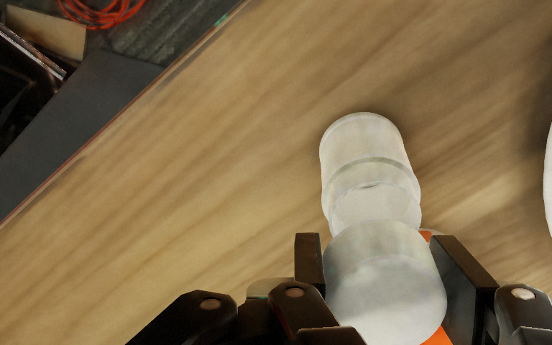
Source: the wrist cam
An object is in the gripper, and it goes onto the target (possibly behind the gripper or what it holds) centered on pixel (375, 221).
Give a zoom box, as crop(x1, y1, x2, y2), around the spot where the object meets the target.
crop(270, 115, 500, 345)
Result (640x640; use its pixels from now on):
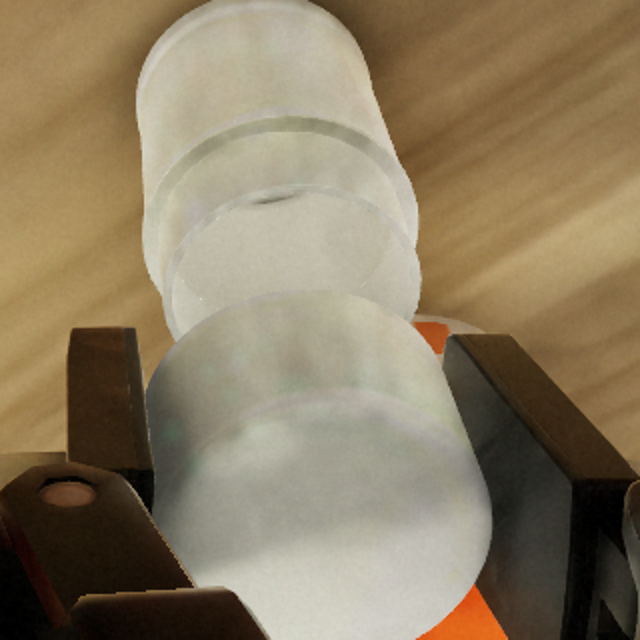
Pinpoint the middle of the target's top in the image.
(292, 295)
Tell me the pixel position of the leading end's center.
(293, 419)
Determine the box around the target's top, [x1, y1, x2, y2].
[162, 186, 420, 395]
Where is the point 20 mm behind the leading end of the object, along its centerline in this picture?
(326, 548)
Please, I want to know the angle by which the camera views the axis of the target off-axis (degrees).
38°
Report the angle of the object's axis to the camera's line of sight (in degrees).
38°
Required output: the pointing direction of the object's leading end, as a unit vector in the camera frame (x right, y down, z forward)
[0.00, -0.46, 0.89]
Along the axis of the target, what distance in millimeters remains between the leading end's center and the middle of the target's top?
18 mm
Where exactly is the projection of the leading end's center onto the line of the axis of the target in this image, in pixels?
(314, 398)
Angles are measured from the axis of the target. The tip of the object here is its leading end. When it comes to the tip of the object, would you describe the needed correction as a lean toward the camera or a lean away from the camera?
Toward
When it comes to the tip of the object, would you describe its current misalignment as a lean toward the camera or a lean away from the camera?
Away
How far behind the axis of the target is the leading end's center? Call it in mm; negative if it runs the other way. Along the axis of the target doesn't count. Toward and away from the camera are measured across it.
+2
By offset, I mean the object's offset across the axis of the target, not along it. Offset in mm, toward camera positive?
-2 mm
